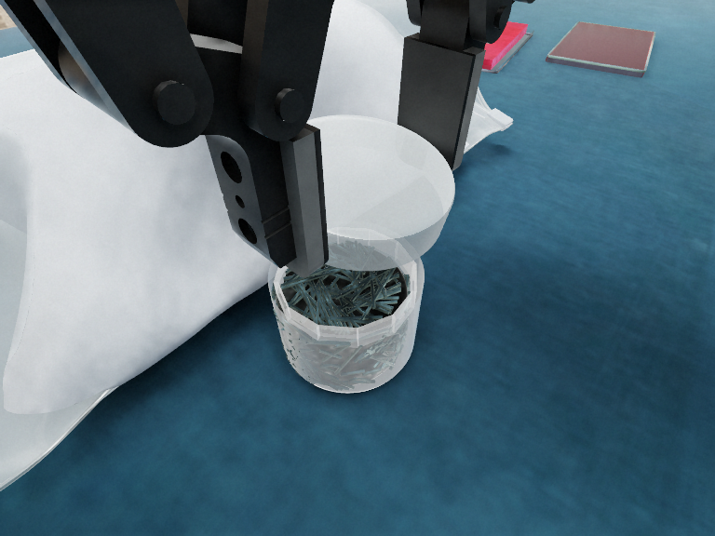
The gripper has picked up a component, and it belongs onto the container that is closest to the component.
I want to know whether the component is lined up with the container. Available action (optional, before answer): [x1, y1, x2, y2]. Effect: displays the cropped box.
[180, 90, 500, 410]
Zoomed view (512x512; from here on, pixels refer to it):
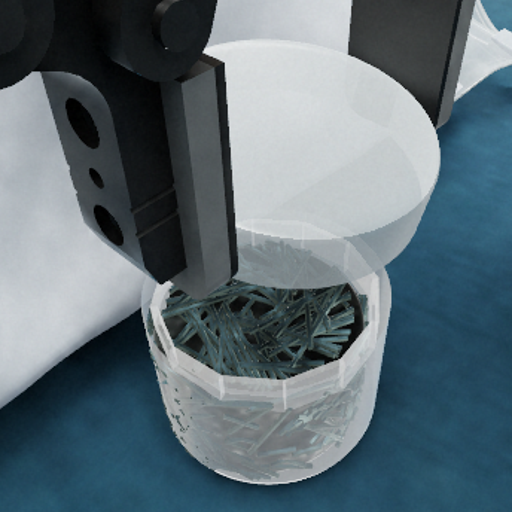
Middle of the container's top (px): (266, 291)
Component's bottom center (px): (283, 175)
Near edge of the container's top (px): (267, 386)
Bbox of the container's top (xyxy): [152, 218, 379, 385]
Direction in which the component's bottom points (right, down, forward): [-0.13, 0.61, 0.79]
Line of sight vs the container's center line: 43 degrees
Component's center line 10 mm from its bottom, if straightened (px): (282, 130)
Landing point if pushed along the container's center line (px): (284, 264)

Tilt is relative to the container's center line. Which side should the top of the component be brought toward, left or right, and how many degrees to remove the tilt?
Left, 8°

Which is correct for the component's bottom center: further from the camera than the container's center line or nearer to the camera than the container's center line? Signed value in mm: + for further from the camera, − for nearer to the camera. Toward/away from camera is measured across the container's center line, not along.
8.1

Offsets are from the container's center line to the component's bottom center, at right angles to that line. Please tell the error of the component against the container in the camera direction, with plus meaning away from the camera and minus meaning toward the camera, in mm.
+8.1 mm

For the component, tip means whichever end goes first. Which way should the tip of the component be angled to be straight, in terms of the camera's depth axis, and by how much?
Toward the camera, 7°

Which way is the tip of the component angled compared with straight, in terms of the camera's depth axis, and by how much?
Away from the camera, 7°
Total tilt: 10 degrees
